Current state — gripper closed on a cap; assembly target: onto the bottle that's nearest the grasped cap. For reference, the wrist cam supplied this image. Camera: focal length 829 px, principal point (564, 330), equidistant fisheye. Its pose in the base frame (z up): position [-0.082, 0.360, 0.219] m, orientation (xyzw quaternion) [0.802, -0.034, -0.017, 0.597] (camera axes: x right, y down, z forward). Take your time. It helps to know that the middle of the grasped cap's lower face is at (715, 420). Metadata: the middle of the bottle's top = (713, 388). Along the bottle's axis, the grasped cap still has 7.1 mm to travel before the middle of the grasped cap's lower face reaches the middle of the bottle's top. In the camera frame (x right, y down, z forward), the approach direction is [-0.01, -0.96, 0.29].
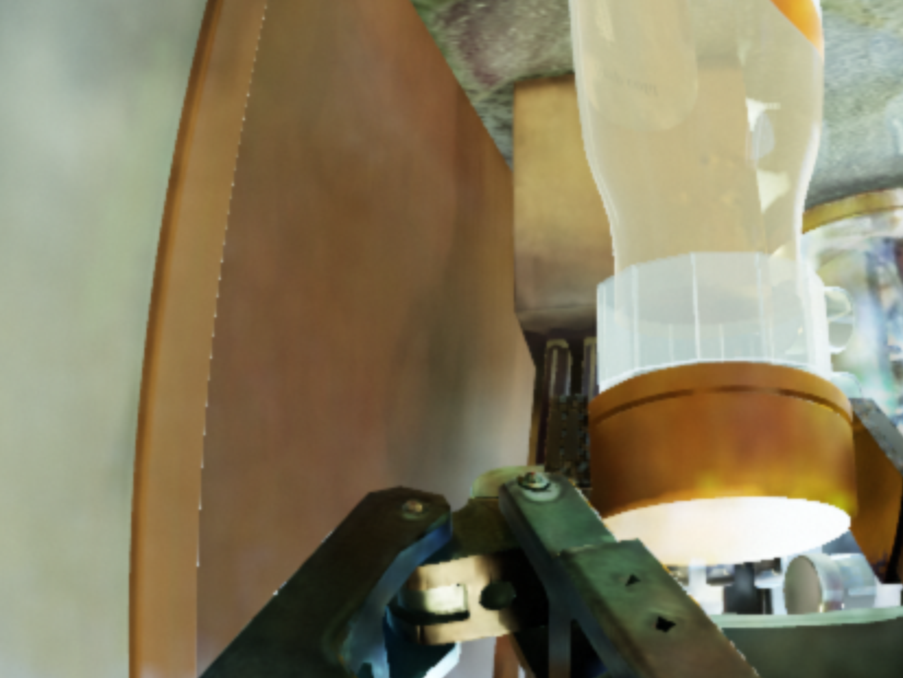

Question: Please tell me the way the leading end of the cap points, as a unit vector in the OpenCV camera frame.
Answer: [0.03, -0.87, 0.49]

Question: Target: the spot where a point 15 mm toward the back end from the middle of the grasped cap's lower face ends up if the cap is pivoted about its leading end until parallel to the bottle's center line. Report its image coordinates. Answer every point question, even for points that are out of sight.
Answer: (718, 496)

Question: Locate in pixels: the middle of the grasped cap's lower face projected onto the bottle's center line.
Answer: (715, 422)

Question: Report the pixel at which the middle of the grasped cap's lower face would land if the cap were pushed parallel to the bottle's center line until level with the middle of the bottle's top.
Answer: (713, 385)

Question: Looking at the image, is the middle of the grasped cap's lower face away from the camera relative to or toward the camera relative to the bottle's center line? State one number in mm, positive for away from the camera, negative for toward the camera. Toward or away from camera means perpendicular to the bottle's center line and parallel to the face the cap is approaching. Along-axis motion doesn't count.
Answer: -2.5

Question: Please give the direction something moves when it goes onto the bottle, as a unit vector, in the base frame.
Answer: [0.00, 0.00, -1.00]

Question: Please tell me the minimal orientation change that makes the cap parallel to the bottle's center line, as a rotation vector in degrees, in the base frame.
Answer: [13, 1, 0]

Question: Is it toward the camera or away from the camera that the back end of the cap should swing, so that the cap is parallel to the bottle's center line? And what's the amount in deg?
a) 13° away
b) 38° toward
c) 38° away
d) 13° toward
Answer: a

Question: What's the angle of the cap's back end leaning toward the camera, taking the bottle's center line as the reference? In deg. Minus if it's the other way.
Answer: 13
